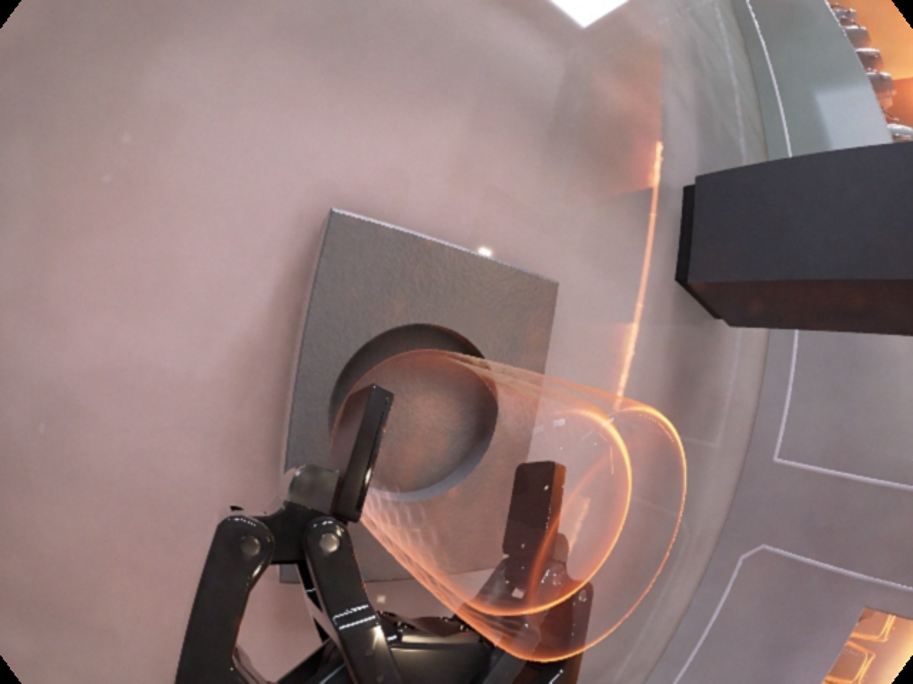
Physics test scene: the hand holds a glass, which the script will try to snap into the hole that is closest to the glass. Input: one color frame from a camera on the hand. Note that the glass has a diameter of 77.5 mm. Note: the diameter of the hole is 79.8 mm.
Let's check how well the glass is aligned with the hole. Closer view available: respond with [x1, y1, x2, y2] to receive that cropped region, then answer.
[140, 124, 700, 684]
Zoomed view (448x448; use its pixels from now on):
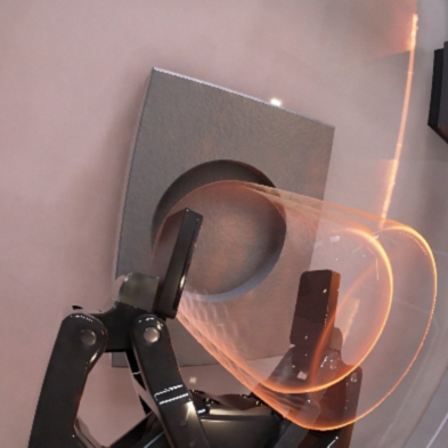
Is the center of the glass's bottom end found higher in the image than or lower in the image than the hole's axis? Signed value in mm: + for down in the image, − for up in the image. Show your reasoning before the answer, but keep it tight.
Leading end at [229, 257], hole at [224, 234]
Gap along the axis ≈ 13.2 mm
Pushed straight in, it lands at [219, 250]
Its miss has a component of 15.3 px down in the image
Scale that way ≈ 1.78 px/mm
Offset = 15.3 / 1.78 = 8.6 mm
So: 8.6
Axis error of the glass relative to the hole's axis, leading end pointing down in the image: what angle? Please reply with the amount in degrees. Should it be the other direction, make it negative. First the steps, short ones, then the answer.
Leading end at [229, 257]
50 mm back along its center line: [287, 291]
If it were straight, that would be at [285, 296]
The difference has a component of 5.1 px up in the image
At about 2.43 px/mm, that's 5.1 / 2.43 = 2.1 mm
Its tail end leans asin(2.1 / 50) = 2° that way, so its leading end points down in the image
So: 2
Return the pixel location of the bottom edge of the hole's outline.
[226, 300]
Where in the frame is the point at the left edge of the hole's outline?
[150, 242]
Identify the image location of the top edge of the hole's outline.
[223, 159]
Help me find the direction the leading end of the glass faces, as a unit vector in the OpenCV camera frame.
[-0.49, -0.01, 0.87]
